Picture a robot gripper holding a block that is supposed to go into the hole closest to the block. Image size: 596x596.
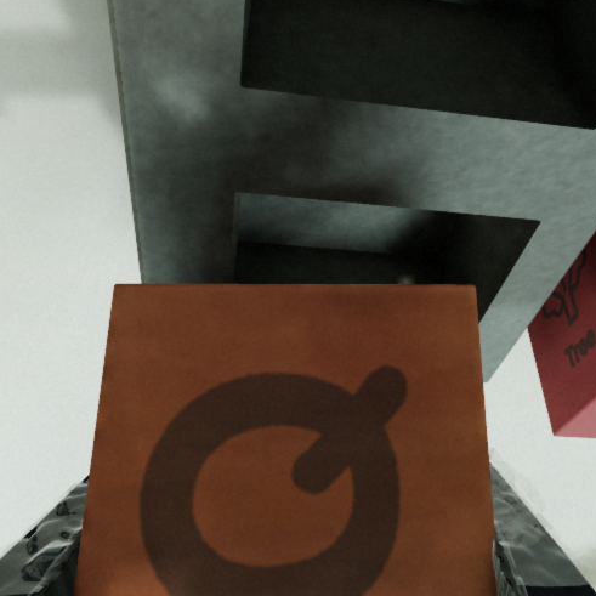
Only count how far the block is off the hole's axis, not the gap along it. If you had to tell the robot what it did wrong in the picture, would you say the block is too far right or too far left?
I'd say it's too far left.

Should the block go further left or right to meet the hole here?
right

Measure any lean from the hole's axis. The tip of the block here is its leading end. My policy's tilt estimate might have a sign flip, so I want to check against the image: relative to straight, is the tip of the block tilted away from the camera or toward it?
The tip is tilted toward the camera.

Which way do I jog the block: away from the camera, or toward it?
away
